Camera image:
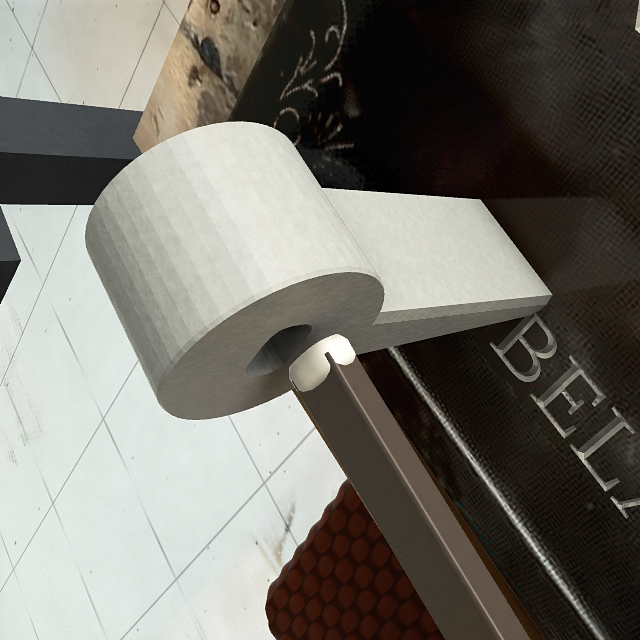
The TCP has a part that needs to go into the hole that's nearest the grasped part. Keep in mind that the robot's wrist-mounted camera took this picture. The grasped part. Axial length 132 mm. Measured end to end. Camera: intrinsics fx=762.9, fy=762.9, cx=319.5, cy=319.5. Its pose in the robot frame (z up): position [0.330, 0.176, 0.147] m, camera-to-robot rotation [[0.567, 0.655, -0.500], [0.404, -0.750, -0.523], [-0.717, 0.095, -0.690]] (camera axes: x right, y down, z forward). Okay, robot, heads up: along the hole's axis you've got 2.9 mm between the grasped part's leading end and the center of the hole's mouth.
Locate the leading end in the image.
[311, 349]
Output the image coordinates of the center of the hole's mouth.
[277, 351]
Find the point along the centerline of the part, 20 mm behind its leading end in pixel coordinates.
[397, 490]
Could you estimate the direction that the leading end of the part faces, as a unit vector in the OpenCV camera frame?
[-0.51, -0.84, 0.20]
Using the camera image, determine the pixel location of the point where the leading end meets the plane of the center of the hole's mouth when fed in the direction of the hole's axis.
[300, 330]
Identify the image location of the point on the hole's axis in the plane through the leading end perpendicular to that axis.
[288, 370]
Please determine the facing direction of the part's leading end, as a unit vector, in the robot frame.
[-0.94, 0.32, 0.15]
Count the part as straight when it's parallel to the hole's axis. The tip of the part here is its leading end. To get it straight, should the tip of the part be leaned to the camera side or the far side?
Lean it 11.3° to the far side.
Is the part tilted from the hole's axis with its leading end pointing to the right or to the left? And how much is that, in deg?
Left, 1.2°
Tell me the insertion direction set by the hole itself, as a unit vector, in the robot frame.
[-0.98, 0.20, 0.00]
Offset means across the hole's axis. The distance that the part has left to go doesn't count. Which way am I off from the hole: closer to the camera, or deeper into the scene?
Closer to the camera.
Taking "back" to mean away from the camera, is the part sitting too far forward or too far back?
too far forward
